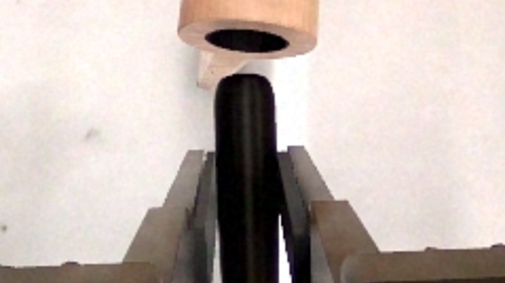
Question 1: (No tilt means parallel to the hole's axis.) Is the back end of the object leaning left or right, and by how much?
Right, 6.4°
